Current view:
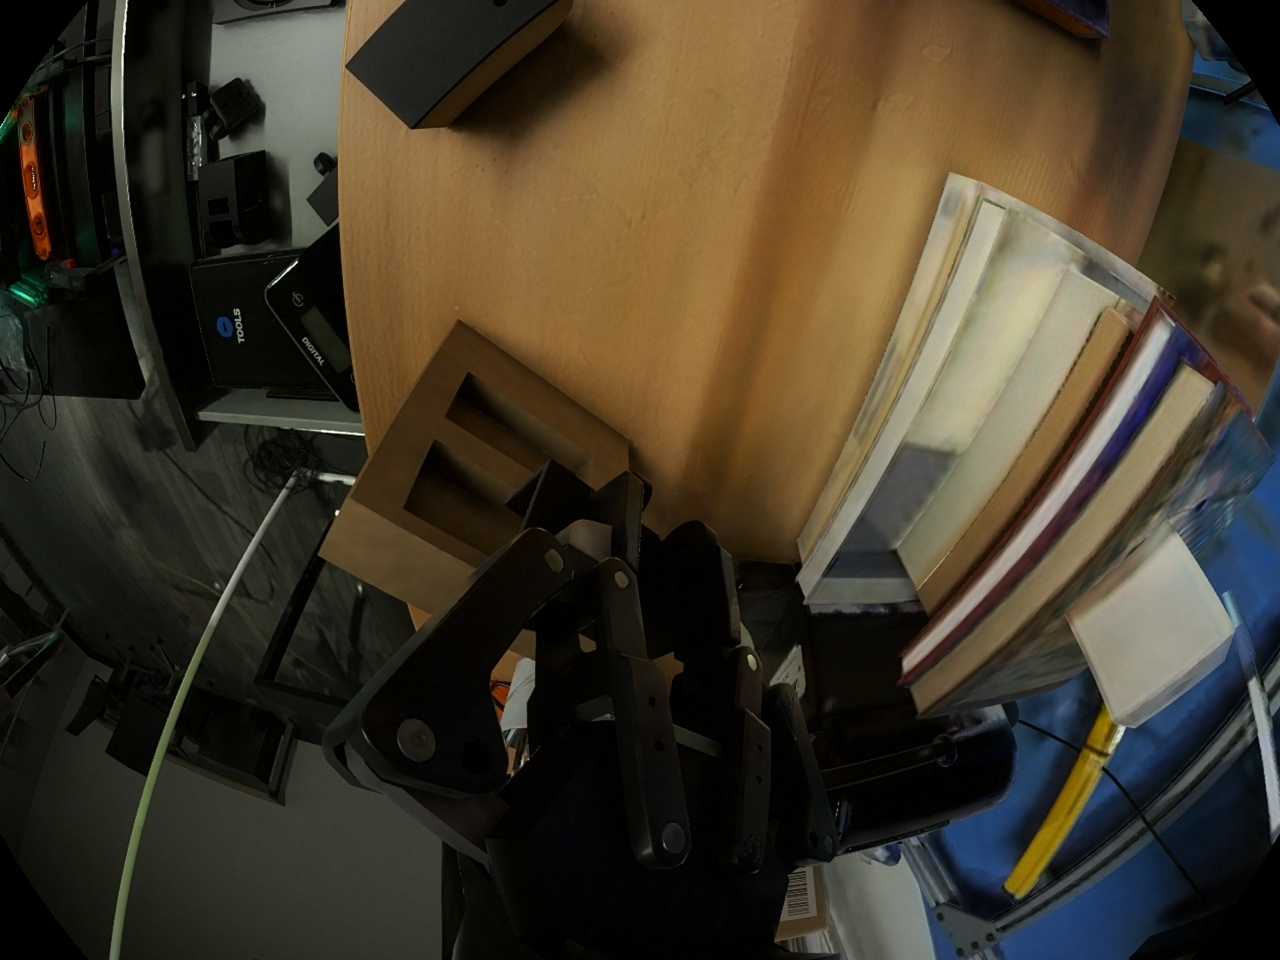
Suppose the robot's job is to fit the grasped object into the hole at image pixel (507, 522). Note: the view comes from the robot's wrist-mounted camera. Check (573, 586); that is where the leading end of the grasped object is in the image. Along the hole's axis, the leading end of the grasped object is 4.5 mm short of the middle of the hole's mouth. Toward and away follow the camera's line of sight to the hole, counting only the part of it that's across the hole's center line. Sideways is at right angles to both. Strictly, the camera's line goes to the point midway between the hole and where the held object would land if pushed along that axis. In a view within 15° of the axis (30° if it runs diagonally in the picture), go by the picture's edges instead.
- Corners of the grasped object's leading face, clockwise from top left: (505, 499), (650, 593), (640, 667), (474, 575)
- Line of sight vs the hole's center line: 48°
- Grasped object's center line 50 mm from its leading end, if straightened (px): (666, 516)
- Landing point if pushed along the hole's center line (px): (566, 591)

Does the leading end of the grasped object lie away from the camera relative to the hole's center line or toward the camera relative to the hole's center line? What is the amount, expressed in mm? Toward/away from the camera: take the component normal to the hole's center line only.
0.0 mm

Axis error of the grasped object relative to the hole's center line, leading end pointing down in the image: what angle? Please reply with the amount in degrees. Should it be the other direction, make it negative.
-3

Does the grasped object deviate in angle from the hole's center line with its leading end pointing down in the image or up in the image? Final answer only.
Up

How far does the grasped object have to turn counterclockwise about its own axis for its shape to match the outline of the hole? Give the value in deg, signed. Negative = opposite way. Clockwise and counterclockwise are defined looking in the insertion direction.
5

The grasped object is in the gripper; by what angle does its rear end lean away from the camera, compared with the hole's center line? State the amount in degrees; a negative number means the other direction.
-7

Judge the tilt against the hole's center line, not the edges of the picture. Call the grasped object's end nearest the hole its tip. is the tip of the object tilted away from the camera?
yes
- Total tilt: 7°
